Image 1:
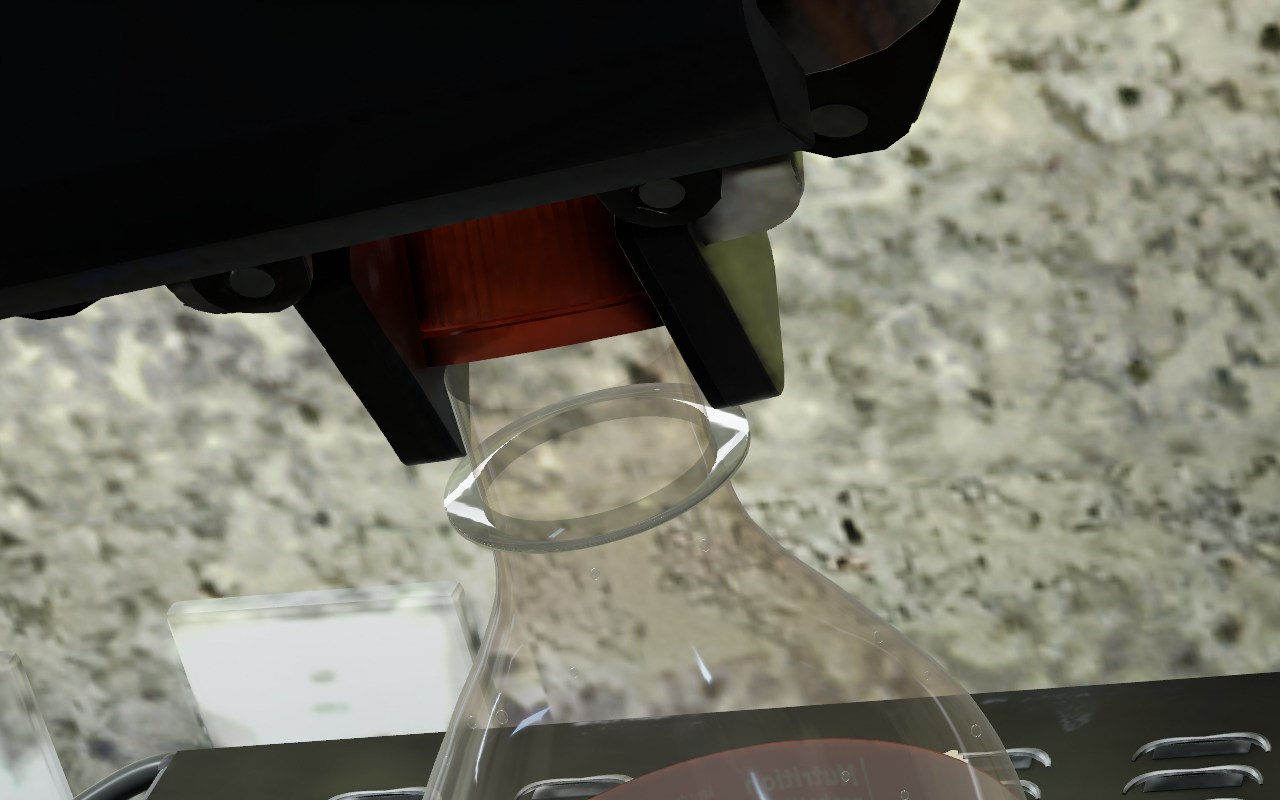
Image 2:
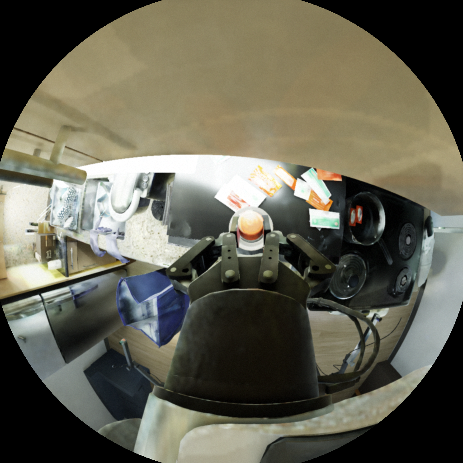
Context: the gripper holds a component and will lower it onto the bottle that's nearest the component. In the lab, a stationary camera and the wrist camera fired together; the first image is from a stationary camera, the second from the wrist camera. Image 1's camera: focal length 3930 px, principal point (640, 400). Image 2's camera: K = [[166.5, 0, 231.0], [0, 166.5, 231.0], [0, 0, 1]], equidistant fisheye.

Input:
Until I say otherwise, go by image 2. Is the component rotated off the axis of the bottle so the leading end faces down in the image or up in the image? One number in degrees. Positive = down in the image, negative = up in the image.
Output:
+23
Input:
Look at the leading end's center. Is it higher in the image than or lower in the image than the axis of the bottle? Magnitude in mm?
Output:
Higher, 0.6 mm
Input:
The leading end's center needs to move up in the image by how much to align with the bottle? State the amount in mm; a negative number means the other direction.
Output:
-0.6
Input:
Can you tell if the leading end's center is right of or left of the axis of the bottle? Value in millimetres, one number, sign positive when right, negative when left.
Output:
+0.5
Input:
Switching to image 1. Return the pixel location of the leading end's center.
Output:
(565, 339)
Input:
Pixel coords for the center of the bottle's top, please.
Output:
(593, 457)
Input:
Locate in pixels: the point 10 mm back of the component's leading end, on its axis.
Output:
(547, 244)
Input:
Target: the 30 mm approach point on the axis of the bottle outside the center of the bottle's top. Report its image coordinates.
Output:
(517, 202)
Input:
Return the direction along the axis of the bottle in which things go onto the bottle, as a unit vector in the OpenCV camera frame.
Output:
[0.25, 0.86, 0.43]
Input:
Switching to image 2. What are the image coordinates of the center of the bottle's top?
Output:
(250, 228)
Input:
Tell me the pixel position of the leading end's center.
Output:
(251, 228)
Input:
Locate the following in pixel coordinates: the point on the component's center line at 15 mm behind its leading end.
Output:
(250, 223)
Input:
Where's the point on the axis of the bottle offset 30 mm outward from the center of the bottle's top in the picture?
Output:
(250, 229)
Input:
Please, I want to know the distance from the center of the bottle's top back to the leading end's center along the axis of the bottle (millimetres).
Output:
13.6 mm
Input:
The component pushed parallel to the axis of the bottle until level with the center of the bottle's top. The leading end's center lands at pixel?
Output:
(251, 228)
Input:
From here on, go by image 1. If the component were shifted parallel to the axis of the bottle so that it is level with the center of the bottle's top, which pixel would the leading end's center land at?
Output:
(599, 453)
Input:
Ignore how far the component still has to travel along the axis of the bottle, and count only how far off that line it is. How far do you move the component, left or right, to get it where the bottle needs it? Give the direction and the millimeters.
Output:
0.7 mm left
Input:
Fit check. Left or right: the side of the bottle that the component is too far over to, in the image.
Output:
Right
